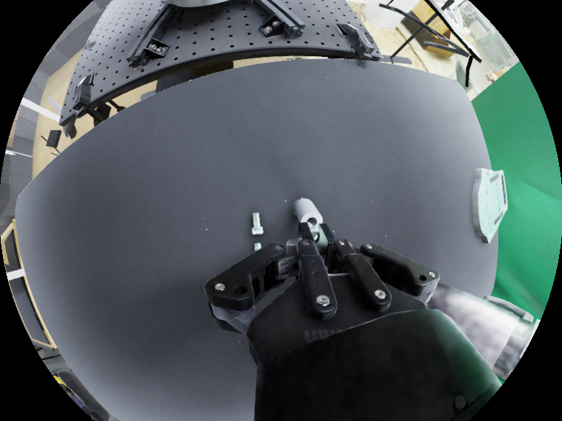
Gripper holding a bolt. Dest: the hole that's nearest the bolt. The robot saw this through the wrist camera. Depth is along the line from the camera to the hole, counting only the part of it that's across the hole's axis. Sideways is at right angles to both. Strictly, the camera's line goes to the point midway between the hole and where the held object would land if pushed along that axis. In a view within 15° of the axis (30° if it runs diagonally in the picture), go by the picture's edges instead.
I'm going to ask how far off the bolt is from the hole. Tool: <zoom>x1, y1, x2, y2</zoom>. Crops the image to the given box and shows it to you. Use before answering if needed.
<zoom>230, 180, 330, 280</zoom>
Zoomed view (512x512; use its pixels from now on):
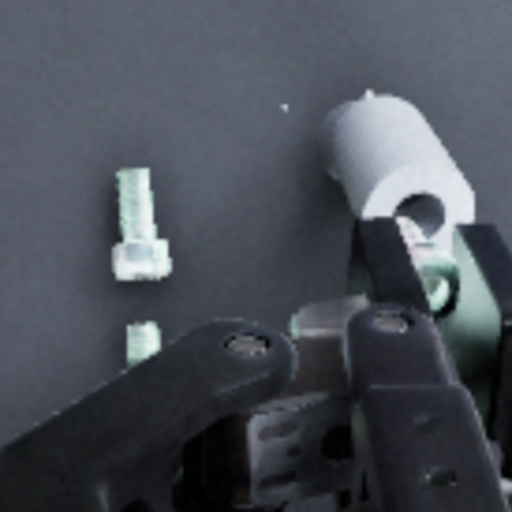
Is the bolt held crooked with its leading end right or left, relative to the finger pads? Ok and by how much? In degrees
4° left
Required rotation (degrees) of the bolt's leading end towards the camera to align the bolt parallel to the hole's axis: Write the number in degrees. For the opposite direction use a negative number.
5
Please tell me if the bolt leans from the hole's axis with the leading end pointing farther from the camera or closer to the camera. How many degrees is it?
5° farther
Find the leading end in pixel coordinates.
[399, 235]
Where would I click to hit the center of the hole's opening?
[419, 217]
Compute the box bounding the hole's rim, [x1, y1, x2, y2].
[391, 191, 446, 242]
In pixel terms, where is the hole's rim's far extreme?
[430, 238]
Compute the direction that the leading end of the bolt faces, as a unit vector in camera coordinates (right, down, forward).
[-0.08, -0.32, 0.94]
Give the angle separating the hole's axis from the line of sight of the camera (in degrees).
31
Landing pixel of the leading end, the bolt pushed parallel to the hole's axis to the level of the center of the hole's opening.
[395, 227]
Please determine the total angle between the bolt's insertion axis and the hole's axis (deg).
5
